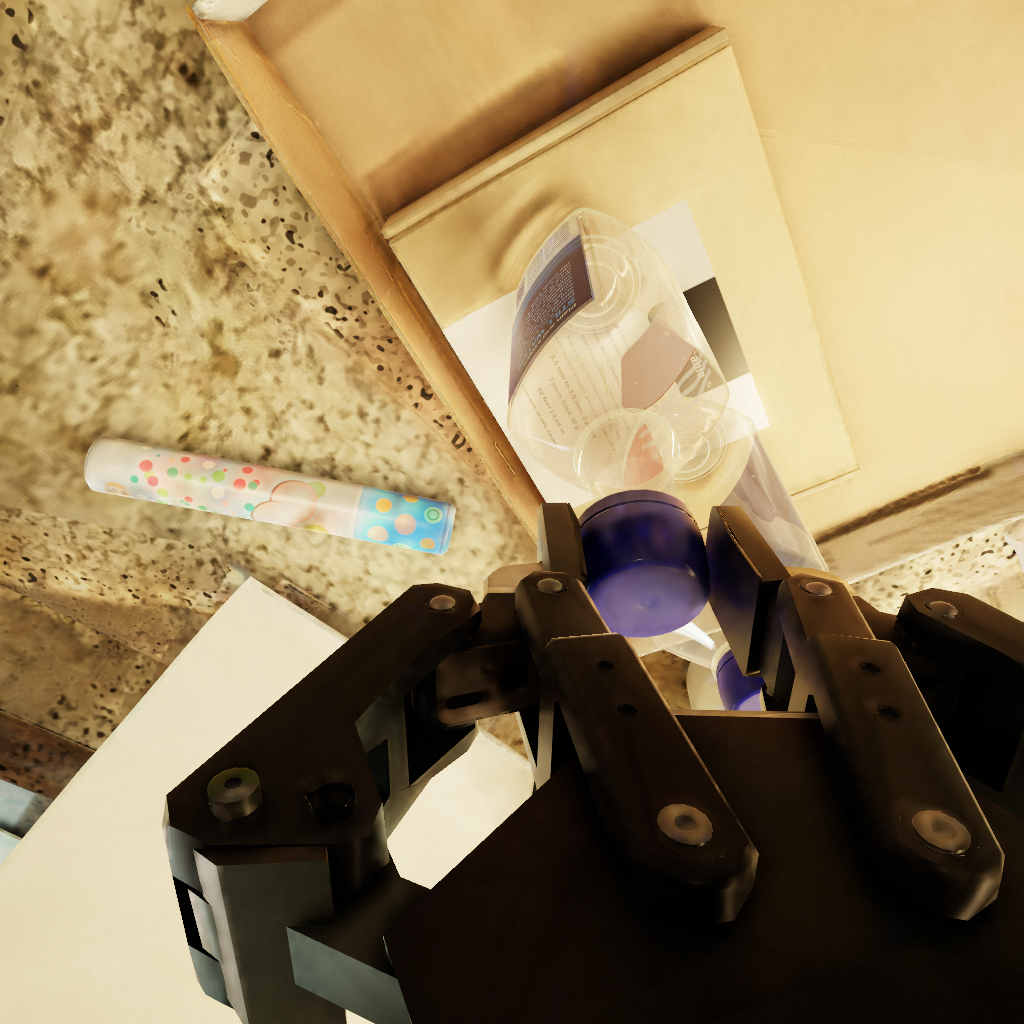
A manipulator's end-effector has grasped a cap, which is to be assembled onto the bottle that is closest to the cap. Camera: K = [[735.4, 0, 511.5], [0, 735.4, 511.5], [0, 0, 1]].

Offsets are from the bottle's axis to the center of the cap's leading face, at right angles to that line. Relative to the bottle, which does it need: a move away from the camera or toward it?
away
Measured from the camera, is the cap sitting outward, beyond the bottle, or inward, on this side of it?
Inward
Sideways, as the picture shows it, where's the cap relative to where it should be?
Too far left
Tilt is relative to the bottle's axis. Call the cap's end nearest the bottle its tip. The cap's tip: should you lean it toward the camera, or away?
away
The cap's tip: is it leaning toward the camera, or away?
toward
